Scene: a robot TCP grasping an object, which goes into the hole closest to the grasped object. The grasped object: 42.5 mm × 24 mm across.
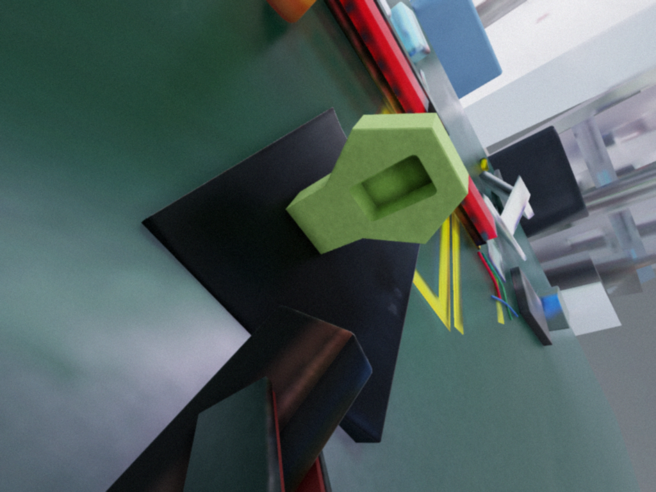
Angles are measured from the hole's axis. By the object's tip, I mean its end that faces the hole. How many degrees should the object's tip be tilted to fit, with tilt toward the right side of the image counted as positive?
-15.2°
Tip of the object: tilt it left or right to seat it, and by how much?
Left by 15.2°
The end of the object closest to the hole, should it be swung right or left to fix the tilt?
It should be swung left.
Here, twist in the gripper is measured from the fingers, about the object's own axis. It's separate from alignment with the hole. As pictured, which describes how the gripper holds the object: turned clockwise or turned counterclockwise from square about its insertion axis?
It's held turned clockwise from square.
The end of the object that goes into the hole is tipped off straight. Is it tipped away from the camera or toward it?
toward
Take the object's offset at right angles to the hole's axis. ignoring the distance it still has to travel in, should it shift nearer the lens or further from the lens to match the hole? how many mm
nearer the lens, 21 mm
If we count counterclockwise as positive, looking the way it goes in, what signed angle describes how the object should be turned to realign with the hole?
15.7°
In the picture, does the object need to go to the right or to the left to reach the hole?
It needs to go to the right.
